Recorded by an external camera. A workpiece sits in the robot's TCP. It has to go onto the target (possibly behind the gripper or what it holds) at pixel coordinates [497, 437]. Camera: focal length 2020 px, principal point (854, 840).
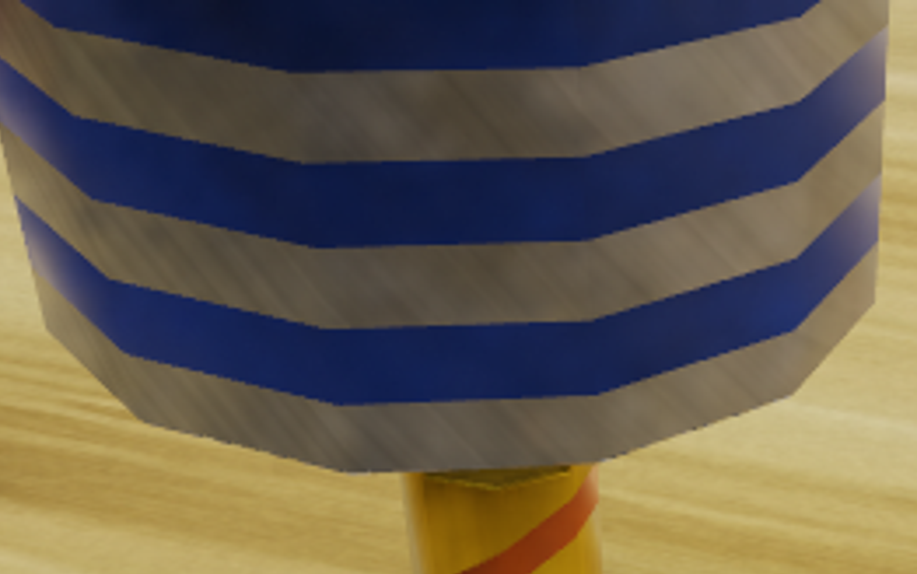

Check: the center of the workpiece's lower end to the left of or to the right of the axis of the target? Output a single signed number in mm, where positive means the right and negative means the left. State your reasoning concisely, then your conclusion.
Lower end at (471, 272), target at (497, 437)
Gap along the axis ≈ 10.9 mm
Pushed straight on, it lands at (487, 437)
Its miss has a component of 9.4 px to the left
Scale that way ≈ 16.29 px/mm
Offset = 9.4 / 16.29 = 0.6 mm
Final answer: -0.6

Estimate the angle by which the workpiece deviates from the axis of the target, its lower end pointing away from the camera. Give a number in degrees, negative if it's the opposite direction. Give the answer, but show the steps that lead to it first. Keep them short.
If it were straight, the workpiece would be seen about 65° from end-on
It's seen about 65° from end-on
Its rear end leans 65 - 65 = 0°
Final answer: 0

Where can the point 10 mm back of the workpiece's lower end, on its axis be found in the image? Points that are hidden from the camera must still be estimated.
(456, 102)

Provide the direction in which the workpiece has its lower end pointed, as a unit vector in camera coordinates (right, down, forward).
[-0.04, 0.76, 0.65]

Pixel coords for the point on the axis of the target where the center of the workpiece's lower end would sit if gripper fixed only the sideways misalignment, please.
(481, 272)
